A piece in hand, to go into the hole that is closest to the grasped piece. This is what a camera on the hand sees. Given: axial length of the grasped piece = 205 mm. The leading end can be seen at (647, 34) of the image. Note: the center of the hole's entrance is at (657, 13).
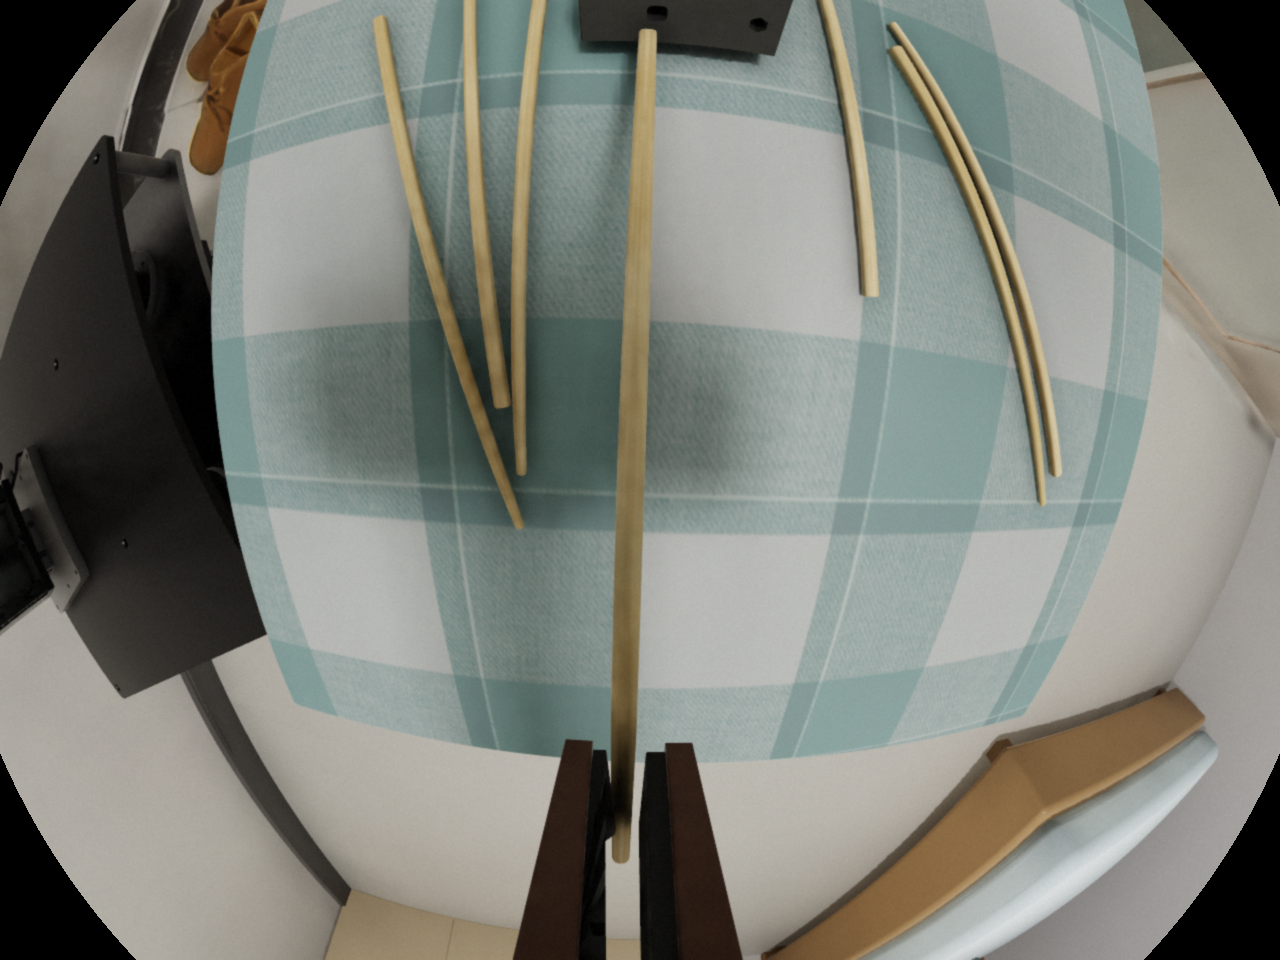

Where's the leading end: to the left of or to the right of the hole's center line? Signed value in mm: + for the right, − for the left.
-2.5
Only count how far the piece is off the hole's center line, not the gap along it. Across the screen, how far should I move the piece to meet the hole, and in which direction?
2.5 mm to the right
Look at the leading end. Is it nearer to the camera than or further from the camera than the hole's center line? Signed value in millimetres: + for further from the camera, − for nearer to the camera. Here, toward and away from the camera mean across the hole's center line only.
5.2
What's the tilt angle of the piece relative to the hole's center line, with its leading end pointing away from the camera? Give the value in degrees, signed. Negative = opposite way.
3
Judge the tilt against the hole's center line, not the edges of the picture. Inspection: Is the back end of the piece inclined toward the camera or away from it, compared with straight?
The back end is inclined 3° toward the camera.
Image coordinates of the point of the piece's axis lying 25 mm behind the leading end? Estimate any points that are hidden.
(645, 78)
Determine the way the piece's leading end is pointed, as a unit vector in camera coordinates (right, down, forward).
[0.03, -0.99, 0.11]
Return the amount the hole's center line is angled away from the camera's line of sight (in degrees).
30 degrees
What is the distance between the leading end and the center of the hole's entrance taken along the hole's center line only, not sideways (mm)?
5.3 mm
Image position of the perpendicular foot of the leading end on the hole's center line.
(657, 21)
